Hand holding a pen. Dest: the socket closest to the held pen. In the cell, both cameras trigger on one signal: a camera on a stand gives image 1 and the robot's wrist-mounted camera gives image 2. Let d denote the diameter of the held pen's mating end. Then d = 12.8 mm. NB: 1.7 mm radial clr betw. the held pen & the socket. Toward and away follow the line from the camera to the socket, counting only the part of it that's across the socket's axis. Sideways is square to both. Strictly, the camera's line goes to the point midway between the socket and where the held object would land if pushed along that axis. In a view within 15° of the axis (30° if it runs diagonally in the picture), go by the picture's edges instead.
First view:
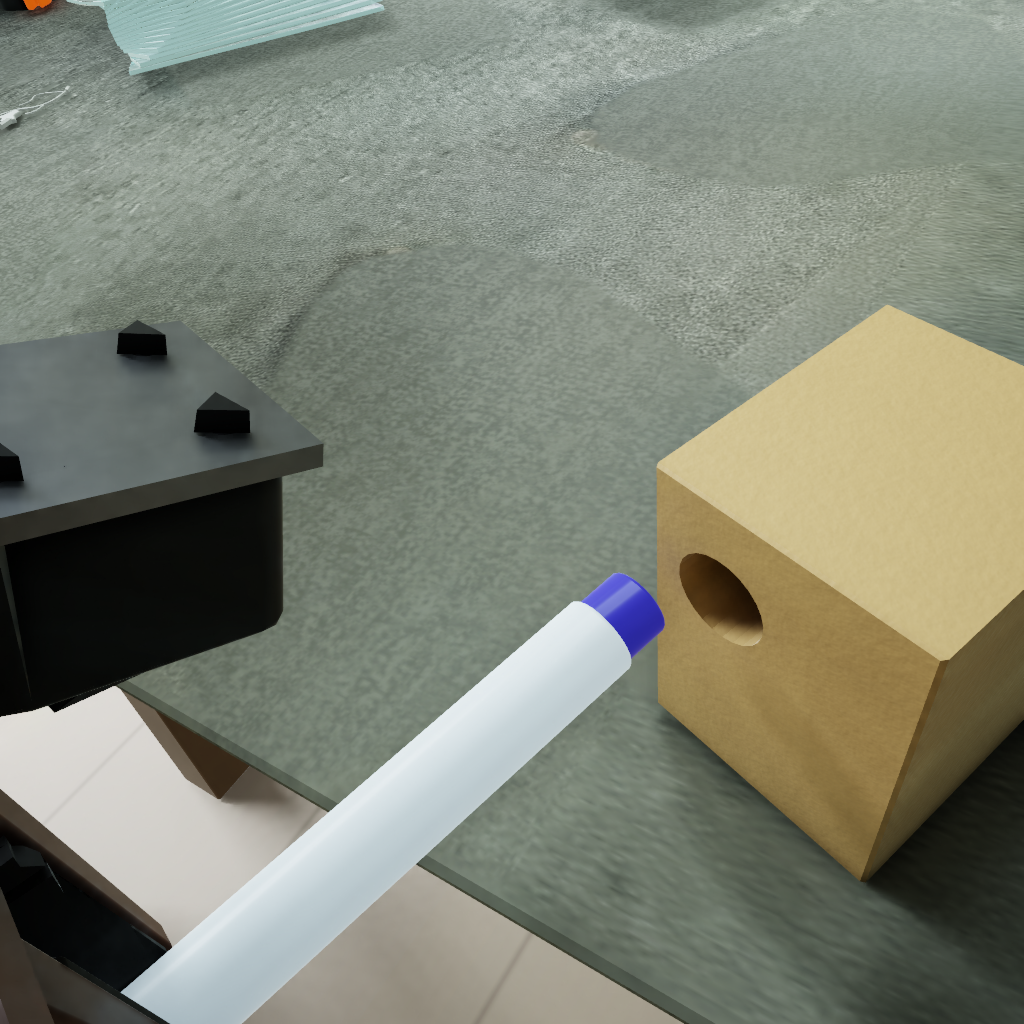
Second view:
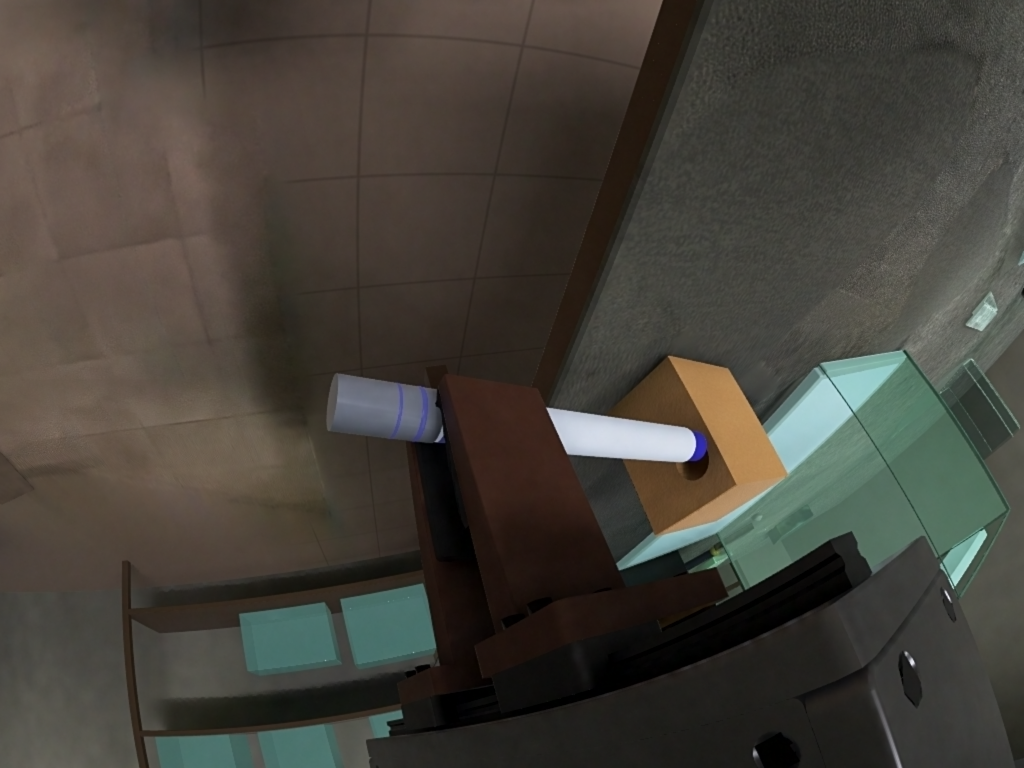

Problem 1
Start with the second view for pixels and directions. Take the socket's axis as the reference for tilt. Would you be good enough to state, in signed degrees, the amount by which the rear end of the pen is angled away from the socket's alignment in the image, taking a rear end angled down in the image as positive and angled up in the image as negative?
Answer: -5°
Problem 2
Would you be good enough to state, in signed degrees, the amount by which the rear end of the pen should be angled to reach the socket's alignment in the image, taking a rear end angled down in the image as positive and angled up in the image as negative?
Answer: +5°
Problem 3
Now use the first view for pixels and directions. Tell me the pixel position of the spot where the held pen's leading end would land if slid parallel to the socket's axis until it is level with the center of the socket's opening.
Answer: x=676, y=572
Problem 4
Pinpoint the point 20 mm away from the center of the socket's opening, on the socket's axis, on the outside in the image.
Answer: x=620, y=678
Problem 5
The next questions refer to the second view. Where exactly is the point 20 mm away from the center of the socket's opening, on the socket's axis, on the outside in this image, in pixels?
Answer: x=662, y=462
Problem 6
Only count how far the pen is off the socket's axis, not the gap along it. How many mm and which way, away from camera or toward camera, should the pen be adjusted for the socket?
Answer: 7 mm away from the camera.
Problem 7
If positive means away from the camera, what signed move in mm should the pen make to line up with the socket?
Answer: +7 mm
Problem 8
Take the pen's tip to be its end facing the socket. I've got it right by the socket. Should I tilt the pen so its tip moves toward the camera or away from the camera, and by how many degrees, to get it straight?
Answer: Tip away from the camera, 4°
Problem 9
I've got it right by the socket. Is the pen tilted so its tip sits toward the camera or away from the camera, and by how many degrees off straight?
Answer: Tip toward the camera, 4°
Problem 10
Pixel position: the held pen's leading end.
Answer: x=695, y=446
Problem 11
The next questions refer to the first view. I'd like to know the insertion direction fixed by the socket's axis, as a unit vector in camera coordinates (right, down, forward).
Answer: [0.77, -0.51, 0.37]
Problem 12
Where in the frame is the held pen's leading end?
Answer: x=639, y=600
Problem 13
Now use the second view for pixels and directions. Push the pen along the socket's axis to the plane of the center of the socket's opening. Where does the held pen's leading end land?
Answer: x=706, y=445
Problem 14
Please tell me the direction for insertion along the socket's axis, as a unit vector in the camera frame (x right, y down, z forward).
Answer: [0.82, 0.08, 0.57]
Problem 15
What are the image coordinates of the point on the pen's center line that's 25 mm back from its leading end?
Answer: x=651, y=441
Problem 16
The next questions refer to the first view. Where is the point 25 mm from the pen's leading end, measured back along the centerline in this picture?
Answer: x=516, y=709
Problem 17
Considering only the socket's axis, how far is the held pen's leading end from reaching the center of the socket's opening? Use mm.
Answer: 8 mm
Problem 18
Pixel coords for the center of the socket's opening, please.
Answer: x=719, y=600
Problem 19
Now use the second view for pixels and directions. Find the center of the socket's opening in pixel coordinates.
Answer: x=692, y=460
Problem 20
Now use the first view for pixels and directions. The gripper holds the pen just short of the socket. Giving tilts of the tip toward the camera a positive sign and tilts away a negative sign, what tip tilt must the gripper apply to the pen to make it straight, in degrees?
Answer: -5°
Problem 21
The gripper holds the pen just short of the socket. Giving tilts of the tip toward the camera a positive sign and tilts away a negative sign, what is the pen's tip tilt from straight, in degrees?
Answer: +5°
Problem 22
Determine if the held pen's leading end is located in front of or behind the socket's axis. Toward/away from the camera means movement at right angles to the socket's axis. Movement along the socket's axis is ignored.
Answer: behind
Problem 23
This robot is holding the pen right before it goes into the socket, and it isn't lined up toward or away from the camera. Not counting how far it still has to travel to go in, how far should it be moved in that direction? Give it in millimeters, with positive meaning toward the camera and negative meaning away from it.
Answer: +5 mm
